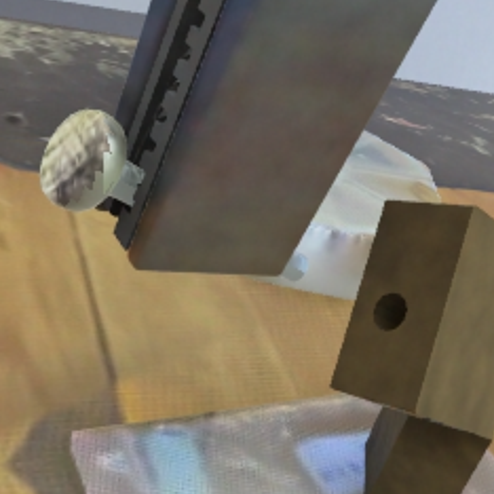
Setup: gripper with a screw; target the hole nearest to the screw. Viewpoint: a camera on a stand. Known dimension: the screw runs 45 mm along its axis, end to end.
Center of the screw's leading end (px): (297, 268)
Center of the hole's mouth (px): (389, 311)
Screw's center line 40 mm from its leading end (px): (104, 171)
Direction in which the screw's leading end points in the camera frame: [0.61, 0.28, 0.74]
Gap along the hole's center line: 26 mm
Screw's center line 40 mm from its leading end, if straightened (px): (93, 169)
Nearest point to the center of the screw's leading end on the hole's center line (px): (297, 266)
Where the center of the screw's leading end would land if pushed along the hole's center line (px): (389, 312)

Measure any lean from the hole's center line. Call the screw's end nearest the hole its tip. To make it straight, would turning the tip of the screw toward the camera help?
Yes

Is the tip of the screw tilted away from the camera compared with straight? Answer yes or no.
yes
